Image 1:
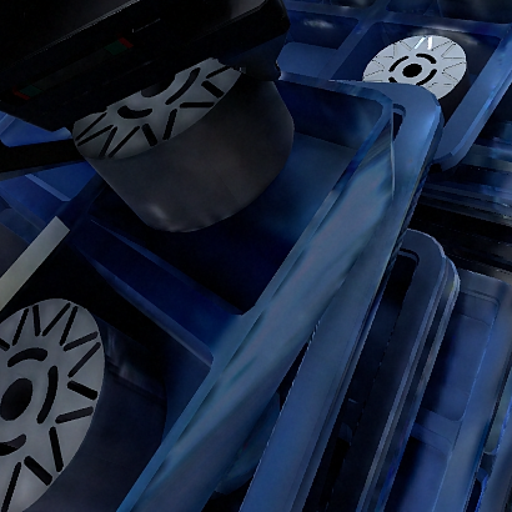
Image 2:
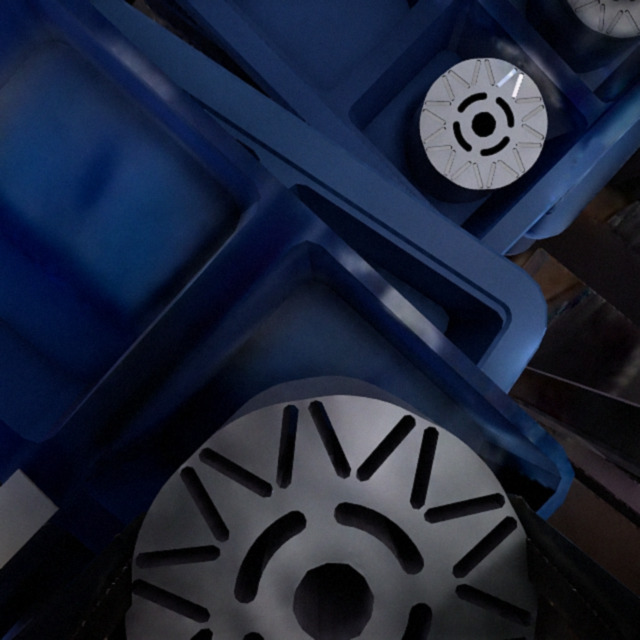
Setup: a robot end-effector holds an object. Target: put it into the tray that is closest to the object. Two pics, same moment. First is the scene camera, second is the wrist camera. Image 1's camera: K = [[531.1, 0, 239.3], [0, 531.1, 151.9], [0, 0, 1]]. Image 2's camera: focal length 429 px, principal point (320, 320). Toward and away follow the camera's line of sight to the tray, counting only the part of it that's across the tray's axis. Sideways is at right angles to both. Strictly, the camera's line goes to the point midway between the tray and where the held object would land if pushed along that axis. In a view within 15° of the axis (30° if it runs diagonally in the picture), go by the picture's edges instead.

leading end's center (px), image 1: (210, 157)
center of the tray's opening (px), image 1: (221, 164)
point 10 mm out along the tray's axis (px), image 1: (211, 150)
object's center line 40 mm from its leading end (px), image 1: (158, 85)
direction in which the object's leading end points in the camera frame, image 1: [0.44, 0.67, 0.60]
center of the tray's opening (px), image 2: (326, 480)
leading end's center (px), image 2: (326, 511)
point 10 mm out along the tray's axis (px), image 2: (327, 496)
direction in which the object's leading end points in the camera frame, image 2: [-0.02, 0.04, 1.00]
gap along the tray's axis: 10 mm
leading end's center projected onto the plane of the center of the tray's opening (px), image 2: (325, 494)
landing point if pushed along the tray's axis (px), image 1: (221, 172)
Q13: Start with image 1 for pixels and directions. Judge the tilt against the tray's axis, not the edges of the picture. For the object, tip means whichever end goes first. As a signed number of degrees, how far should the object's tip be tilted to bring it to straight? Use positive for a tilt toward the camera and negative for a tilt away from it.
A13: -5°
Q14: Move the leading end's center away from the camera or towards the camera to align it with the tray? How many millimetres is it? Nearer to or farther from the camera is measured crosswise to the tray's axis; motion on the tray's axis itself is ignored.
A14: away, 4 mm
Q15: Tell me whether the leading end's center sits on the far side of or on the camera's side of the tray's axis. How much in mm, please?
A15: camera's side, 4 mm
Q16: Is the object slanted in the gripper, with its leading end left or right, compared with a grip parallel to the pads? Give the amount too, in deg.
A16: left, 1°
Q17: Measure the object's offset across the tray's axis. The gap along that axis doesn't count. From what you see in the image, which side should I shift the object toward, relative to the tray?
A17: The right
